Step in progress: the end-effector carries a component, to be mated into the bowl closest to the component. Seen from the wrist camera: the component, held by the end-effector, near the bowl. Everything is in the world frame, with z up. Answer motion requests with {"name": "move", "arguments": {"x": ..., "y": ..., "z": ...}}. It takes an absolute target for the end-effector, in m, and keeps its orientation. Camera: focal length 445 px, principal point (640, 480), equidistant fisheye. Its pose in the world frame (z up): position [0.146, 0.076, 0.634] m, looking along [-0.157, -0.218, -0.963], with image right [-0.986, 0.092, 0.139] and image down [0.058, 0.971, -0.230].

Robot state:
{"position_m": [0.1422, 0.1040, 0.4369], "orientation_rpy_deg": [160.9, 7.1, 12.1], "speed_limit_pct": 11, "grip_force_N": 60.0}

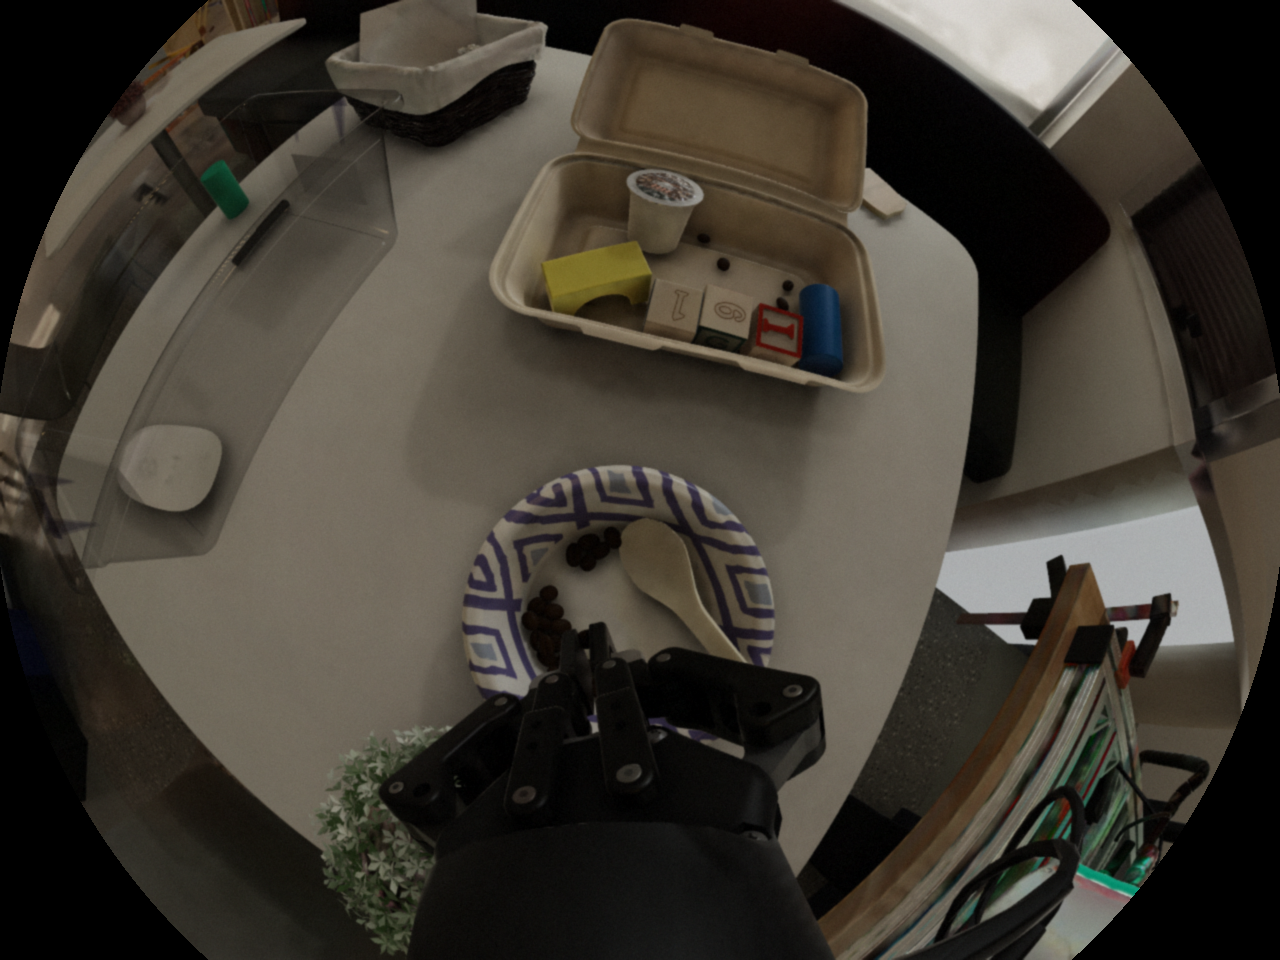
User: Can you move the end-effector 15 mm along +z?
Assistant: {"name": "move", "arguments": {"x": 0.1422, "y": 0.1040, "z": 0.4519}}
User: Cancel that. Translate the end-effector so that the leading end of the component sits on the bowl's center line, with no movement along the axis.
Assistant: {"name": "move", "arguments": {"x": 0.1248, "y": 0.1007, "z": 0.4369}}
